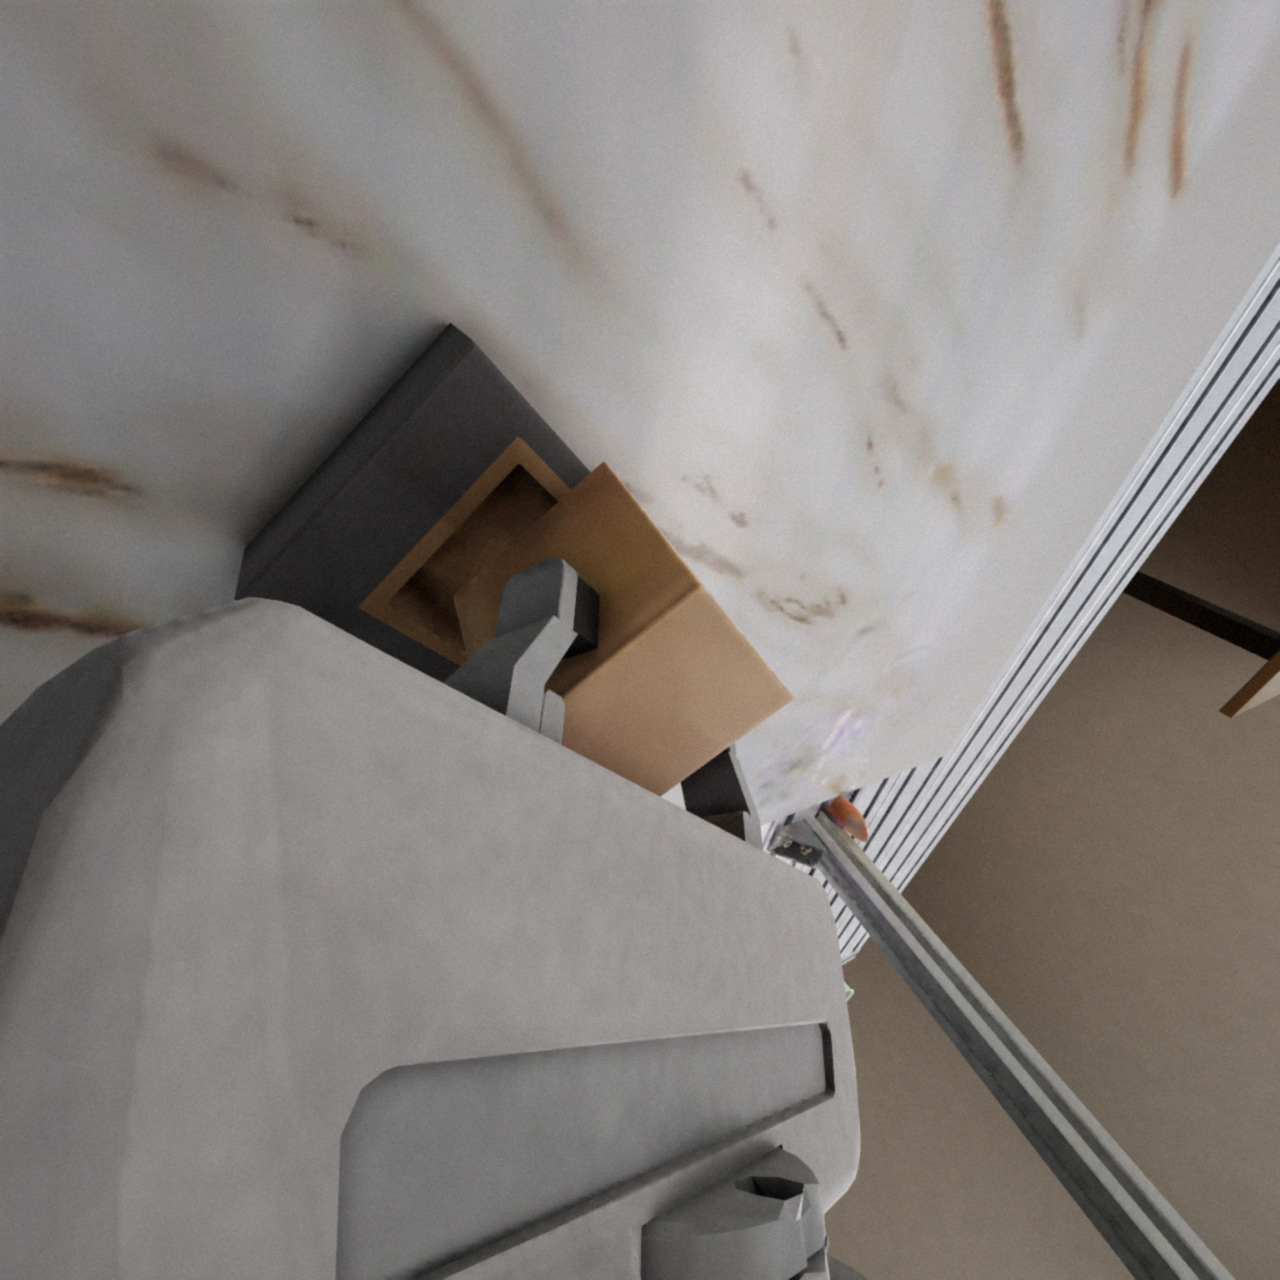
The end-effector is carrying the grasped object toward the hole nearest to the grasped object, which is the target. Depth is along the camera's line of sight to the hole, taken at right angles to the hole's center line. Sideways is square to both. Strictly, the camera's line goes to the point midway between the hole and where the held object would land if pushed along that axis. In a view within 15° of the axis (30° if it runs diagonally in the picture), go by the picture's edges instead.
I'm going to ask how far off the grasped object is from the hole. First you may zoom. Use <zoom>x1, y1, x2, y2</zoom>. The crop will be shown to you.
<zoom>320, 270, 830, 780</zoom>
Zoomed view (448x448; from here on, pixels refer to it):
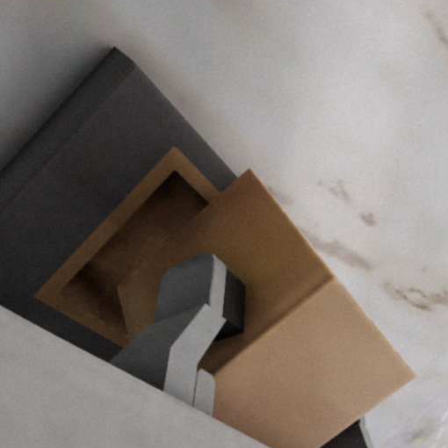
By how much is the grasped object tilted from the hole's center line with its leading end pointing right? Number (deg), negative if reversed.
5
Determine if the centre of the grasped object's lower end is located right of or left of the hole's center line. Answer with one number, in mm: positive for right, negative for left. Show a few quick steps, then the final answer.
Leading end at (234, 278), hole at (175, 280)
Gap along the axis ≈ 20.9 mm
Pushed straight in, it lands at (215, 253)
Its miss has a component of 48.1 px right
Scale that way ≈ 2.51 px/mm
Offset = 48.1 / 2.51 = 19.2 mm
Answer: 19.2
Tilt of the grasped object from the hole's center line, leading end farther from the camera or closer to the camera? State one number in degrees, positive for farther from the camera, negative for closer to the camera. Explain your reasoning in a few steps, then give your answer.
If it were straight, the grasped object would be seen about 37° from end-on
It's seen about 39° from end-on
Its rear end leans 39 - 37 = 2° farther from the camera, so its leading end points closer to the camera
Answer: -2
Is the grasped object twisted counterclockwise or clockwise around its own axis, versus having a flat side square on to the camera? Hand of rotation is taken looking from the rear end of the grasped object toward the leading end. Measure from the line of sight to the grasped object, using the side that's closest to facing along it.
Counterclockwise
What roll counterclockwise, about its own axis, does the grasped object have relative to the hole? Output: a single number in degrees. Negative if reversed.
-1
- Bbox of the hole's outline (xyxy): [55, 169, 275, 364]
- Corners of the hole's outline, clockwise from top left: (175, 169), (275, 268), (176, 364), (55, 294)
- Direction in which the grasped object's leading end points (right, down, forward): [-0.36, -0.63, 0.69]
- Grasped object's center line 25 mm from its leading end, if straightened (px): (261, 315)
